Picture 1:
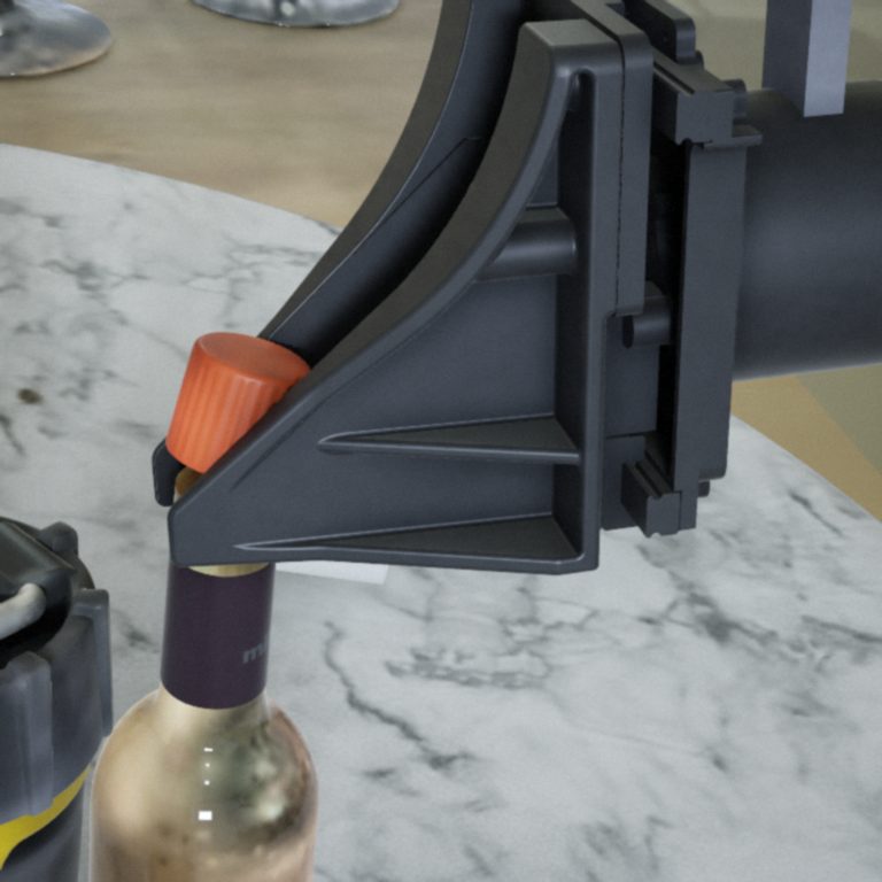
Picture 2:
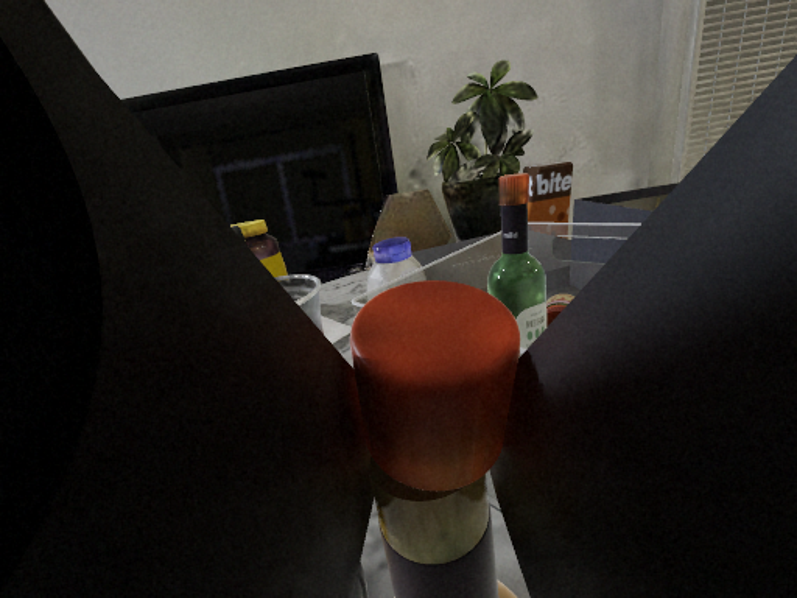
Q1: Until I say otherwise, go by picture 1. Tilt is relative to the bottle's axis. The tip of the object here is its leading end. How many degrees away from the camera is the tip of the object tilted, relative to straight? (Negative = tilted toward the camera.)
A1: -9°
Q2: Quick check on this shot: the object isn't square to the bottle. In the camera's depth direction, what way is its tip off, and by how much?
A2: Toward the camera, 9°
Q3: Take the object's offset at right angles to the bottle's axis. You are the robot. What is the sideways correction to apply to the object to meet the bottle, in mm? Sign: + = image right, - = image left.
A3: +1.0 mm
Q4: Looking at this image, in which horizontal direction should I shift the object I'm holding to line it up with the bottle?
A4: To the right.
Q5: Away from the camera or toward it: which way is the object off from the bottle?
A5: away
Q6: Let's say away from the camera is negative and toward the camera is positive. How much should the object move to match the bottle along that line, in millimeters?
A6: +2.1 mm
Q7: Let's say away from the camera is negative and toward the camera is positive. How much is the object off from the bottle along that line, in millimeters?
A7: -2.1 mm
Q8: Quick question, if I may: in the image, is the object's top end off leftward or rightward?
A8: It is off 11° rightward.
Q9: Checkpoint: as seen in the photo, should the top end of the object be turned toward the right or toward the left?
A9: left
